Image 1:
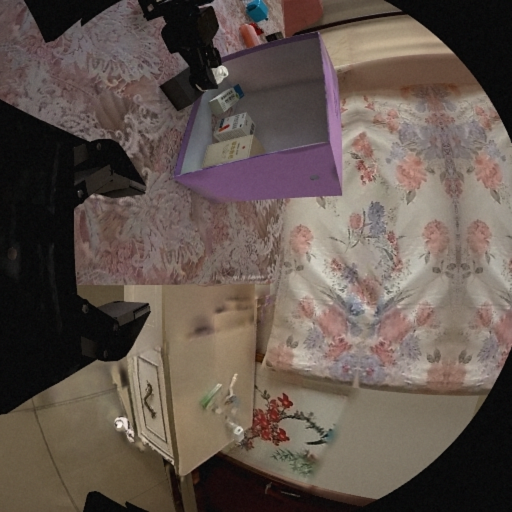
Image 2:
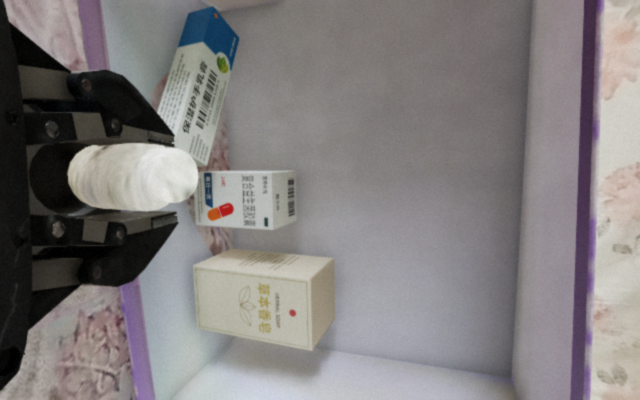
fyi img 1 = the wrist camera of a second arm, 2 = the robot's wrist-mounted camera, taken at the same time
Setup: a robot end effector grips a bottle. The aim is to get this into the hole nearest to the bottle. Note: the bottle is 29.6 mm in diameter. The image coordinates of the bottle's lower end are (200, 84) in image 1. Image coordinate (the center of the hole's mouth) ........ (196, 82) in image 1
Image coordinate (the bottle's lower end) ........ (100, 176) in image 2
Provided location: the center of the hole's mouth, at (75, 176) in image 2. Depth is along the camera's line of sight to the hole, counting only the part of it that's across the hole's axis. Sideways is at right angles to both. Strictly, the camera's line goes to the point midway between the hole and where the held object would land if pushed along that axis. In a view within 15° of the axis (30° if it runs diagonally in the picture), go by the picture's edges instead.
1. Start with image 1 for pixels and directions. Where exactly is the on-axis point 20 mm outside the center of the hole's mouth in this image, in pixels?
(204, 77)

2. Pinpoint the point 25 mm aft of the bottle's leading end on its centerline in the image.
(211, 78)

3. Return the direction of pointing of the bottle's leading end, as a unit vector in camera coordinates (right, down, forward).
[-0.80, 0.03, 0.60]

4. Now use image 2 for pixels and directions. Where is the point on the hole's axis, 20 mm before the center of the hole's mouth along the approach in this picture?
(103, 176)

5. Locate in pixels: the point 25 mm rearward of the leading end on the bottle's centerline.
(132, 176)

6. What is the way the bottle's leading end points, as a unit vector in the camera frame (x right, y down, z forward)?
[-0.87, -0.03, 0.50]

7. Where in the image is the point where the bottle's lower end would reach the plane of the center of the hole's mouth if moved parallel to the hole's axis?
(96, 176)

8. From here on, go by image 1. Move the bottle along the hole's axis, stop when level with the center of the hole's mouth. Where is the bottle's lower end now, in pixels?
(199, 85)

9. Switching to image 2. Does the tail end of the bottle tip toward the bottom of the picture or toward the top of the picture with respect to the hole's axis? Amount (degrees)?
1° up

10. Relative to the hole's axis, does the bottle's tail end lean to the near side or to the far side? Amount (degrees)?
5° to the near side

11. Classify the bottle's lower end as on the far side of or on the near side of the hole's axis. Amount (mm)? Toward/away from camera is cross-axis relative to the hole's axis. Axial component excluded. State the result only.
9.5 mm to the far side

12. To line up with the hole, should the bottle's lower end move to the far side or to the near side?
near side
